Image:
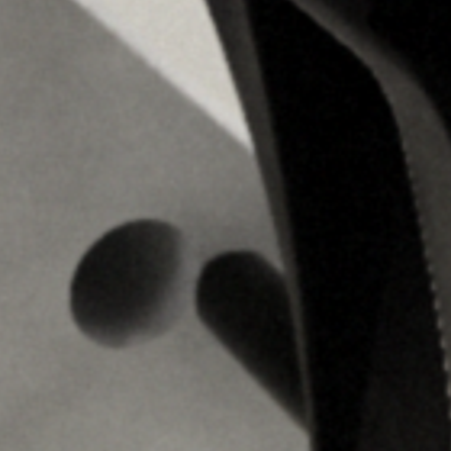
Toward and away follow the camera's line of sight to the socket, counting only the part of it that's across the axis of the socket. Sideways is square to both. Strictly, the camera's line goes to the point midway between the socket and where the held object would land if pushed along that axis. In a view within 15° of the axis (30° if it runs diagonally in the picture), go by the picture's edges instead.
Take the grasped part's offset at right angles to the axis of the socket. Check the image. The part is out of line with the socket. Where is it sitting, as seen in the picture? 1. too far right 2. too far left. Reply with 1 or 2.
1
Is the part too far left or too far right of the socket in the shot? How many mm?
Right, 5.9 mm
